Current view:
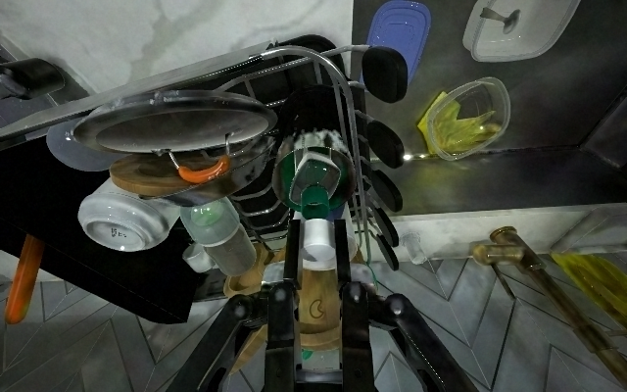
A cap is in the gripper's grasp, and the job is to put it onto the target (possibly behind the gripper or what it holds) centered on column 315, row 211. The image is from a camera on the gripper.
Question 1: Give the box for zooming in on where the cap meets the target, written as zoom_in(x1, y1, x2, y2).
zoom_in(270, 170, 370, 270)
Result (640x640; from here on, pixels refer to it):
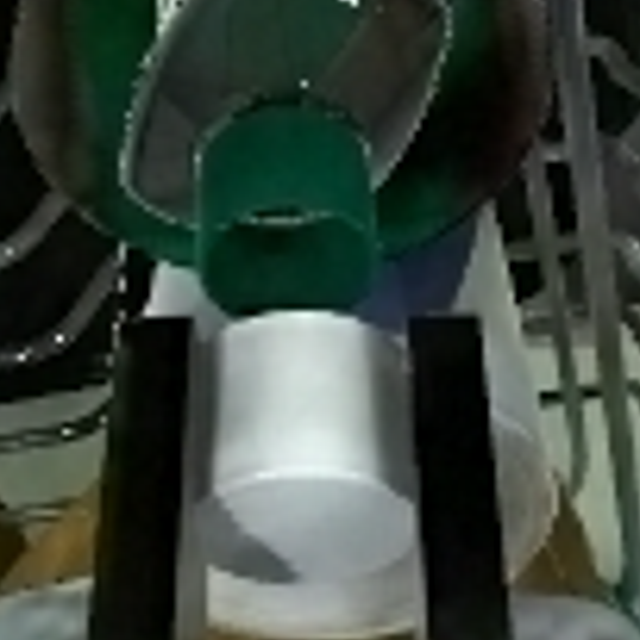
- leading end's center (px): [298, 376]
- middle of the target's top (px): [289, 267]
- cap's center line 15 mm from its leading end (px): [301, 505]
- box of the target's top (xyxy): [196, 201, 380, 328]
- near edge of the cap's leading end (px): [294, 309]
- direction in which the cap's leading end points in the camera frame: [-0.01, -0.74, 0.67]
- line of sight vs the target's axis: 45.8 degrees
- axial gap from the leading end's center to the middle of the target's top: 13.1 mm
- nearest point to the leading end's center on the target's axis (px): [293, 359]
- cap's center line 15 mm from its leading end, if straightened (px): [304, 496]
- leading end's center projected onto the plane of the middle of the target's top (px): [293, 284]
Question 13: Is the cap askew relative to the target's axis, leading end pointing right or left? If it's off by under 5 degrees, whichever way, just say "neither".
neither
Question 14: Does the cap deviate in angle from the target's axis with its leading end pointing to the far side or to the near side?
near side
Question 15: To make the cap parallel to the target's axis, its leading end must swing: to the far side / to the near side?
far side
